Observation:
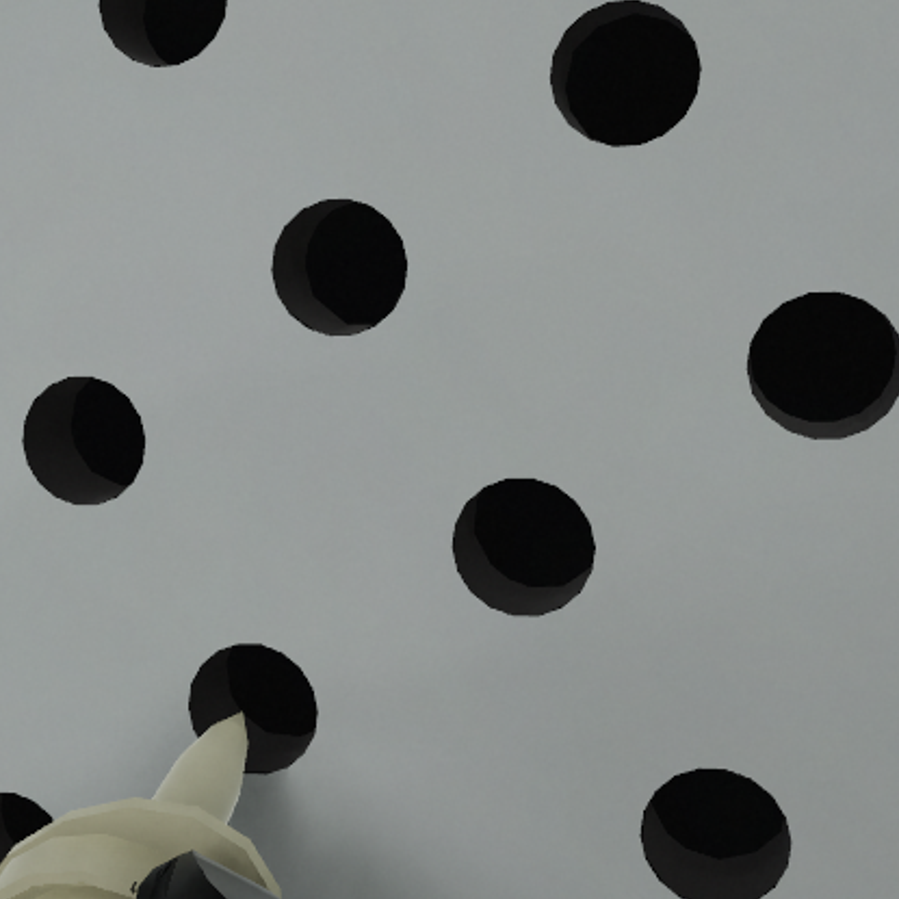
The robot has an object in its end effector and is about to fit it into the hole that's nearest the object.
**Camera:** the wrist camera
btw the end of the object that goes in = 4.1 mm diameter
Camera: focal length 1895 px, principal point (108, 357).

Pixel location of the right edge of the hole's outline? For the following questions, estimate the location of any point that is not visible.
(318, 715)
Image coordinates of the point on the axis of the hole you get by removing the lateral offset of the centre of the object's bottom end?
(247, 713)
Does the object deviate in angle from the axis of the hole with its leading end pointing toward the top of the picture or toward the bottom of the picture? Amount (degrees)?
11° up
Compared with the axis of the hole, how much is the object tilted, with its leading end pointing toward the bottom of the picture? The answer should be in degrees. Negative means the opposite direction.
-11
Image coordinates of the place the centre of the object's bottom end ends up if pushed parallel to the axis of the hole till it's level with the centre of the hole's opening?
(247, 707)
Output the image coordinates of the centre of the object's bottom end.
(242, 711)
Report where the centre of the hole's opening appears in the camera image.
(252, 709)
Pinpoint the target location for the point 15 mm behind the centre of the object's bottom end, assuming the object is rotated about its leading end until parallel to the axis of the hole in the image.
(185, 766)
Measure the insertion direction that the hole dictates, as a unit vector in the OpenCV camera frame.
[0.33, -0.08, 0.94]
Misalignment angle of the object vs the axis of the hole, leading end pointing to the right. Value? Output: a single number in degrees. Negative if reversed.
-1
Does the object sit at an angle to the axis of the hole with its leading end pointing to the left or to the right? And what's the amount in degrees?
1° left
